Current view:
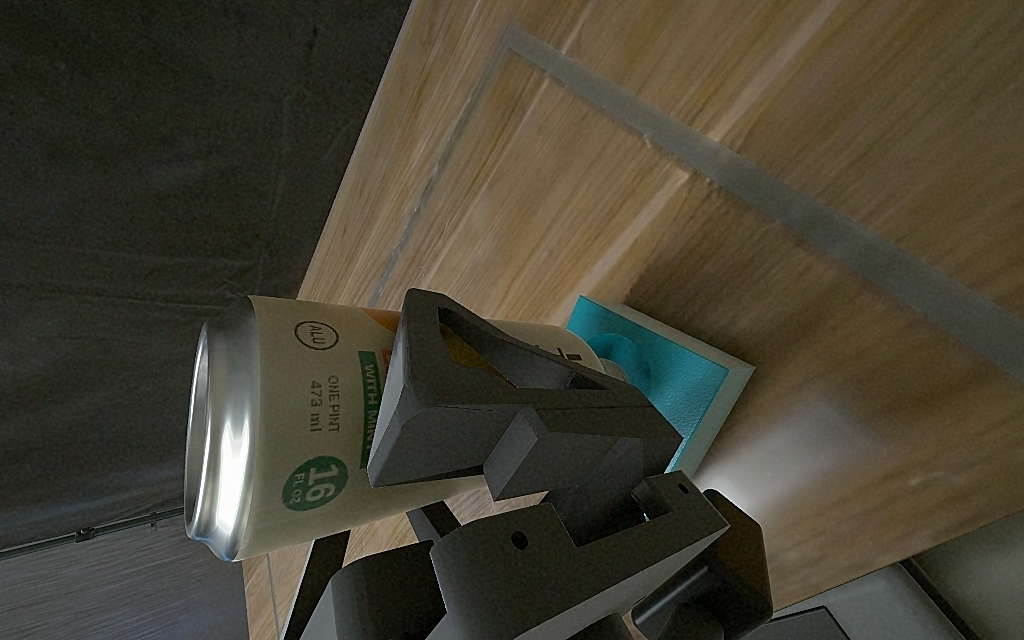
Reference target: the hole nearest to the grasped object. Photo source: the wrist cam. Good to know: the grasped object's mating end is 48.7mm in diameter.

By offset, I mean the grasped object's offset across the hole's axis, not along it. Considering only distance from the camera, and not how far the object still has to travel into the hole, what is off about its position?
It is too far from the camera

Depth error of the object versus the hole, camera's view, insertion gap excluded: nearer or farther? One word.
farther

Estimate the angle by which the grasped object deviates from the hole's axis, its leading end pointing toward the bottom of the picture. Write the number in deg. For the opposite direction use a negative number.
1

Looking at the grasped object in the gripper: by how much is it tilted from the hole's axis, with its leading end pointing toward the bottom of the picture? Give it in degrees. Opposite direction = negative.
1

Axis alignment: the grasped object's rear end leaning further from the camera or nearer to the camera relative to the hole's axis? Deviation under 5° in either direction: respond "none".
none

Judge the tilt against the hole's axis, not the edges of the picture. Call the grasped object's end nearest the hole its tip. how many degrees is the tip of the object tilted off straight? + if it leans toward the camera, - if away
+3°

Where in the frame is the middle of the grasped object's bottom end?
(605, 388)

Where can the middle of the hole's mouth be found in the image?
(608, 377)

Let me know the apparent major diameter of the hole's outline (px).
89 px

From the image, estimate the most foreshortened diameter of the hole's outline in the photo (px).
78 px

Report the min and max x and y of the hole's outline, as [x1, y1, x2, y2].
[571, 333, 651, 422]

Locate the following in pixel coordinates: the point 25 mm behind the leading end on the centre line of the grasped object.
(579, 390)

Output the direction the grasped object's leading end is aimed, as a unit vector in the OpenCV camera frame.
[0.73, 0.08, 0.68]

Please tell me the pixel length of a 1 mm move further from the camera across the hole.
1.5

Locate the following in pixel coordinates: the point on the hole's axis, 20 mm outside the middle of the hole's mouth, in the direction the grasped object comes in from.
(589, 378)

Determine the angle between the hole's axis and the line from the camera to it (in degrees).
29°

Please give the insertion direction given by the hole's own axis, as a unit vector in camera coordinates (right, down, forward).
[0.69, 0.07, 0.72]

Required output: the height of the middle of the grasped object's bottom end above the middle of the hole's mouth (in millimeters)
1.5 mm

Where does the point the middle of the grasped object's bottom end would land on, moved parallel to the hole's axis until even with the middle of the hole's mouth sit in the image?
(606, 388)

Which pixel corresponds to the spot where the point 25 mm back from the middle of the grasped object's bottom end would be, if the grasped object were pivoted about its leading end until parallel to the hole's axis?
(581, 391)

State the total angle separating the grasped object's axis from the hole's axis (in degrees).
3°
